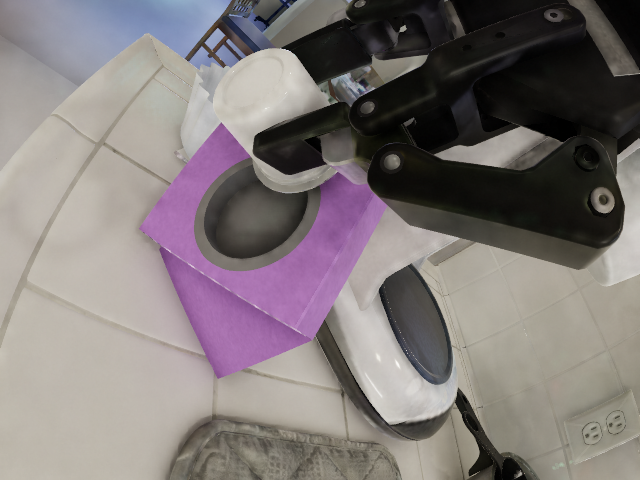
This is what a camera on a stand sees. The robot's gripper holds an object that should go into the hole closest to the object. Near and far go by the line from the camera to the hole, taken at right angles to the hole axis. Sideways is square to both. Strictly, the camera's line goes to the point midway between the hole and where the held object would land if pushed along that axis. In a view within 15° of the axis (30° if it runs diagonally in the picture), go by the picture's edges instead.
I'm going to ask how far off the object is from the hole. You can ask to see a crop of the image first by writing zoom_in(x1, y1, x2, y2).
zoom_in(140, 0, 510, 370)
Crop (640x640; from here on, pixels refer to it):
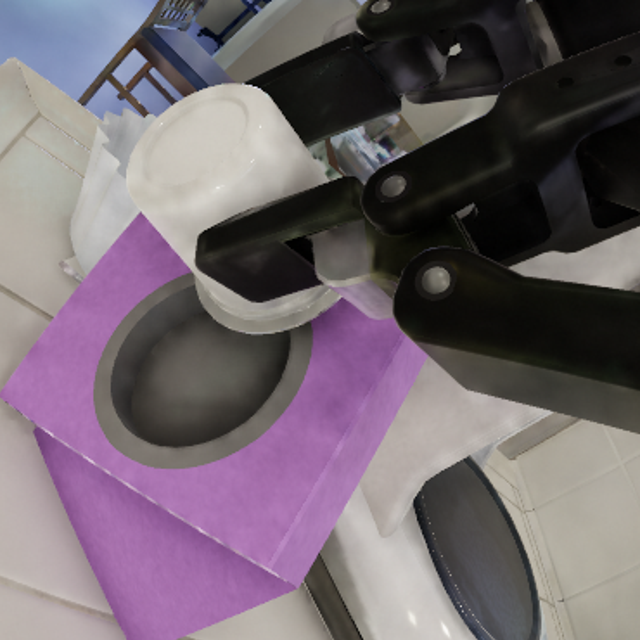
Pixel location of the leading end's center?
(279, 249)
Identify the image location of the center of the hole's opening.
(195, 357)
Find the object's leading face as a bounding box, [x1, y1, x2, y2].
[196, 176, 370, 335]
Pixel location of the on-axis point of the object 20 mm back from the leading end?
(245, 205)
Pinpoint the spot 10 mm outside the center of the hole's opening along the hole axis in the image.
(178, 335)
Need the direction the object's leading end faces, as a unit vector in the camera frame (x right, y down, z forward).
[0.35, 0.29, 0.89]
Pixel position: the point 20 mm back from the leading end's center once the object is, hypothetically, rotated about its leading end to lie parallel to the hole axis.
(255, 193)
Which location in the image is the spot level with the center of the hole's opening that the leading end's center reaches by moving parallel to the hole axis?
(285, 263)
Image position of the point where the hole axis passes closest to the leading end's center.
(186, 344)
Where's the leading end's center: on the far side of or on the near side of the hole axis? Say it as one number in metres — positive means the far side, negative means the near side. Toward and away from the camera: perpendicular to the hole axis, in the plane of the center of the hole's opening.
0.0133
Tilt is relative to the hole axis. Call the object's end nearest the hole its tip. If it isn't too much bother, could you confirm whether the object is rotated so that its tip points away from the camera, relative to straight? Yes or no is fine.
Yes
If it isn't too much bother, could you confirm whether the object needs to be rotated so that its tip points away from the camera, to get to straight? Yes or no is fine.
No
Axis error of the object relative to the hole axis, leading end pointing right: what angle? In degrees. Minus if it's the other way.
10
